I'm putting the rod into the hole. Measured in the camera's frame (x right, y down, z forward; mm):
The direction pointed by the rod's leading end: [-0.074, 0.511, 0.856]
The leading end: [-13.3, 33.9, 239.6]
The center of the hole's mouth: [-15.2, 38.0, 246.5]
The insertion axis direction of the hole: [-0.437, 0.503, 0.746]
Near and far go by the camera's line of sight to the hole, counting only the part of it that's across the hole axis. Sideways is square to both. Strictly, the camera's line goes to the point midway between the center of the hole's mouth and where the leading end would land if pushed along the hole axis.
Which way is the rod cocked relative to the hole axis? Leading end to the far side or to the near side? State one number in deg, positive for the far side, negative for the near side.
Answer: 16
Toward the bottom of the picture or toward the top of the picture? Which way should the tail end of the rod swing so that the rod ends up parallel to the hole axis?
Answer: Down
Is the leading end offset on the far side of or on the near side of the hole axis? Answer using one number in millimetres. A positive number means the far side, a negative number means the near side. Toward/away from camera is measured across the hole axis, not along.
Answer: -1.5
